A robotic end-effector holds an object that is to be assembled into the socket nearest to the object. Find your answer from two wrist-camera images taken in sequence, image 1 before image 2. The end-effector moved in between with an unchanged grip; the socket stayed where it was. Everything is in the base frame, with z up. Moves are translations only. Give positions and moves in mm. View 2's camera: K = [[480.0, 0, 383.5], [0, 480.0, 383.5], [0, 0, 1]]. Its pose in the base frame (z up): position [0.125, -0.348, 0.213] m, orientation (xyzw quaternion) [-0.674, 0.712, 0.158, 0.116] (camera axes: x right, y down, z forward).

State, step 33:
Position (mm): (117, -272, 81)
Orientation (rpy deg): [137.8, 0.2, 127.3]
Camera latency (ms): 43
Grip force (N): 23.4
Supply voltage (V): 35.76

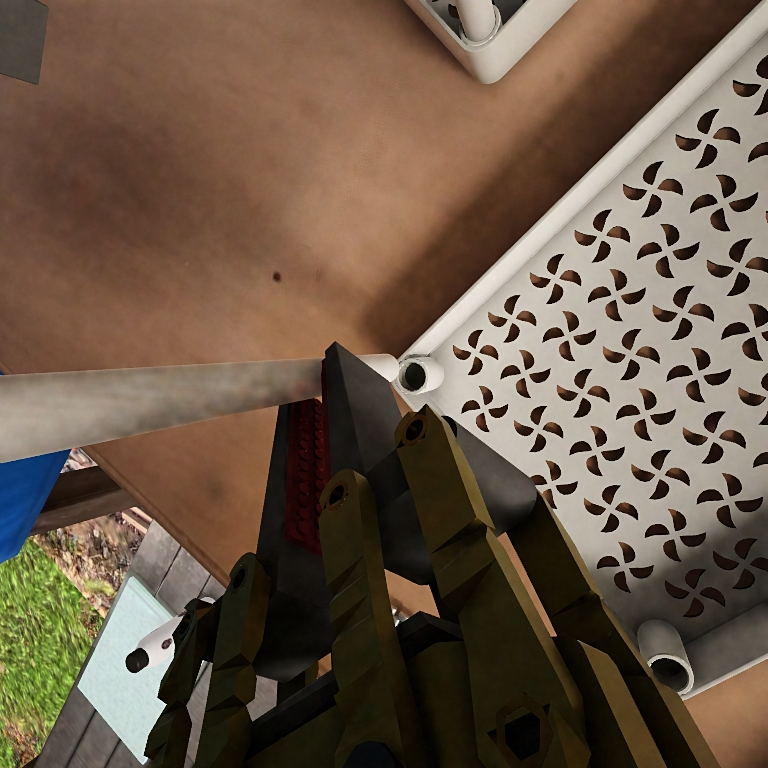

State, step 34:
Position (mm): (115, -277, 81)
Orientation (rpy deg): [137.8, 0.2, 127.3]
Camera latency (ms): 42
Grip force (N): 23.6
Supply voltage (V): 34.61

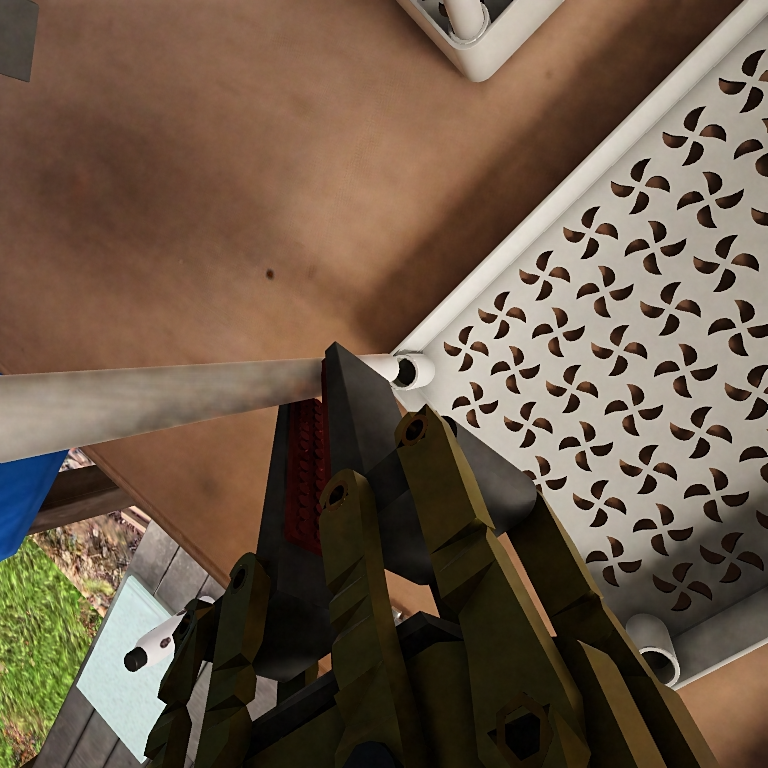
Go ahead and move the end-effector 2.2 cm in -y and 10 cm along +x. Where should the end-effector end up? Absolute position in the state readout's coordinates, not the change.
(215, -299, 81)

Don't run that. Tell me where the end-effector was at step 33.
(117, -272, 81)

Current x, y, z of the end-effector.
(115, -277, 81)
